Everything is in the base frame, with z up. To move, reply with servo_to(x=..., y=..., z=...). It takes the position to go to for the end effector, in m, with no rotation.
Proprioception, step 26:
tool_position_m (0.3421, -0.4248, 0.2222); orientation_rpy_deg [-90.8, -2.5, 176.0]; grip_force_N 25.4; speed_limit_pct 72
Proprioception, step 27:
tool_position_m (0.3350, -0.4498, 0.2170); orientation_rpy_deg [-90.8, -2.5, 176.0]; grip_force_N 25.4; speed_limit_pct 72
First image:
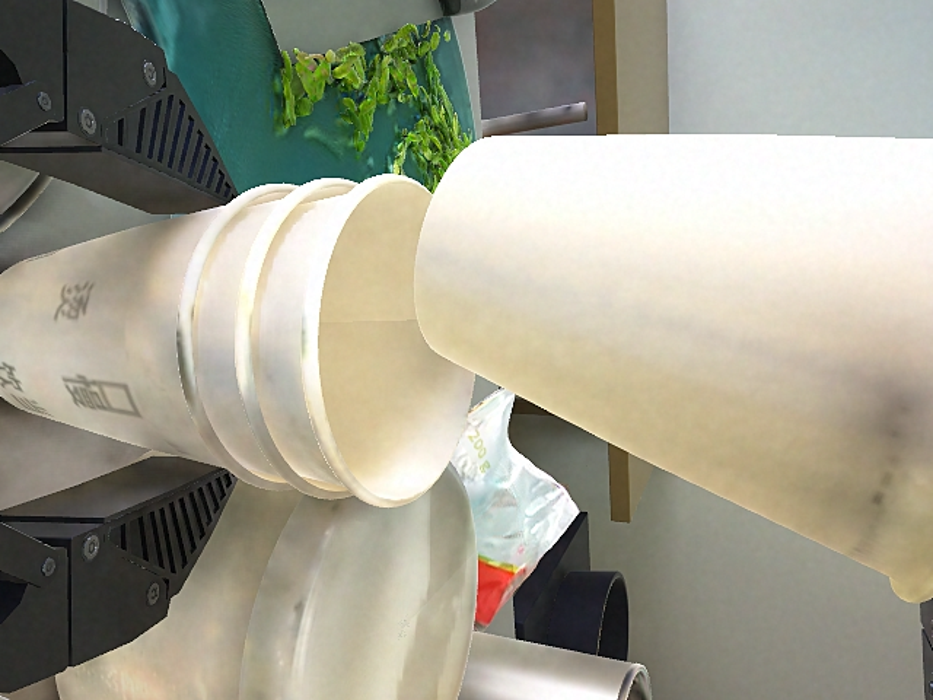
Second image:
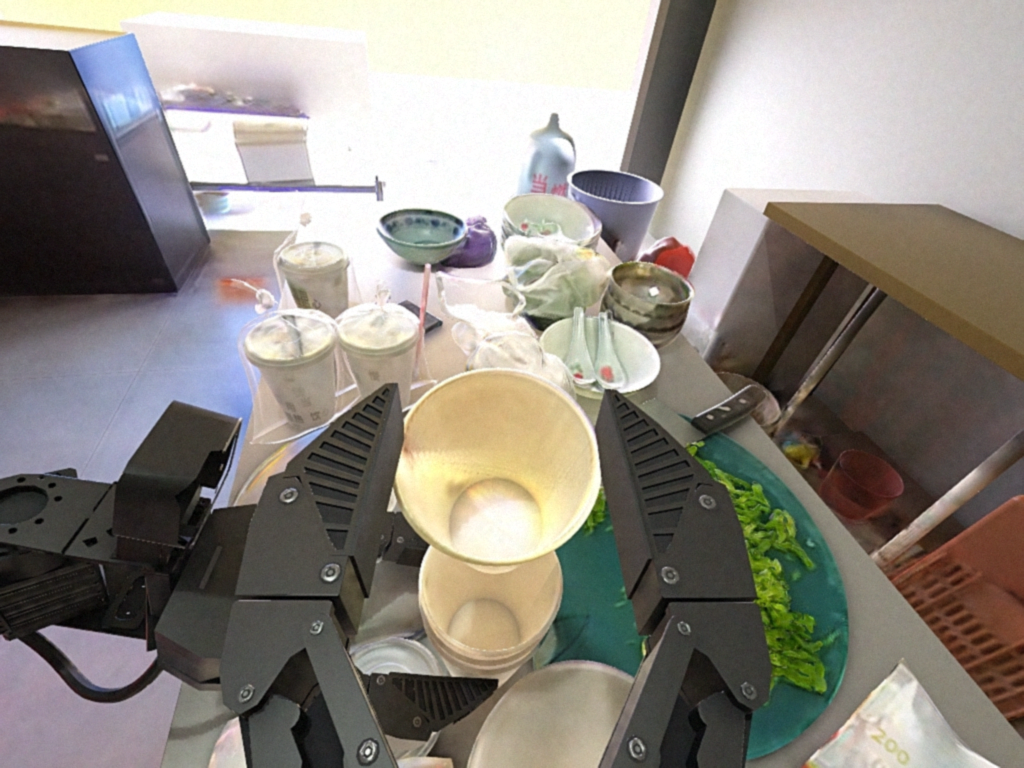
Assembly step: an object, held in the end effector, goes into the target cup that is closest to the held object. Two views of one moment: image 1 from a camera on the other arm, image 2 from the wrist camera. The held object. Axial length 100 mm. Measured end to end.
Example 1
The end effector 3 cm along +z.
servo_to(x=0.3350, y=-0.4498, z=0.2470)
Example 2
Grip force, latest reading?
25.4 N
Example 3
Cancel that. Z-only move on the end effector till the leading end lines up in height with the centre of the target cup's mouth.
servo_to(x=0.3350, y=-0.4498, z=0.2002)
